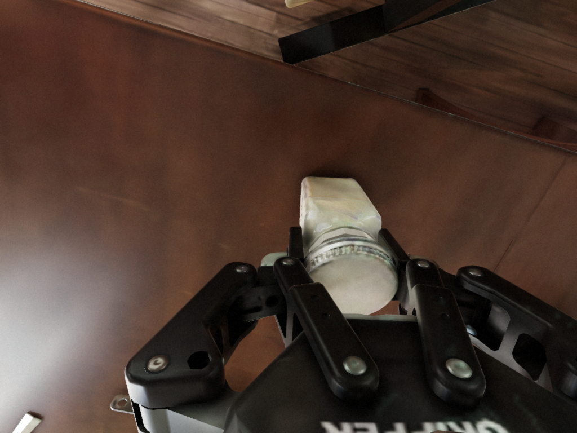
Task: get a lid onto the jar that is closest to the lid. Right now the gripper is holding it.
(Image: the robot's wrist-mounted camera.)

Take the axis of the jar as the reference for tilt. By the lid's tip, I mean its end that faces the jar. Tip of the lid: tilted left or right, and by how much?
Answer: Right by 3.9°
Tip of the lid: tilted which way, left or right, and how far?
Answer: 3.9° to the right
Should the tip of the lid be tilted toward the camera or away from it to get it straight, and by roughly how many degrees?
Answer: Away from the camera, 12.3°
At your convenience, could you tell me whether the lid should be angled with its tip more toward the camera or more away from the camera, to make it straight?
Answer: Away
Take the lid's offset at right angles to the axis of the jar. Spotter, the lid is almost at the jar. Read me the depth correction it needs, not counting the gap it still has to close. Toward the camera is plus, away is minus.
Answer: -2 mm
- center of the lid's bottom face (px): [346, 272]
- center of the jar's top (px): [346, 269]
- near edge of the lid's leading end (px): [335, 237]
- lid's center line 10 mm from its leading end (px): [349, 289]
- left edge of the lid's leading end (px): [300, 282]
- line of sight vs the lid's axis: 46.0°
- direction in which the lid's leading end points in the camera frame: [0.02, -0.57, 0.82]
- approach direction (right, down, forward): [0.02, -0.37, 0.93]
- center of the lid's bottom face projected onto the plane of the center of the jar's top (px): [344, 266]
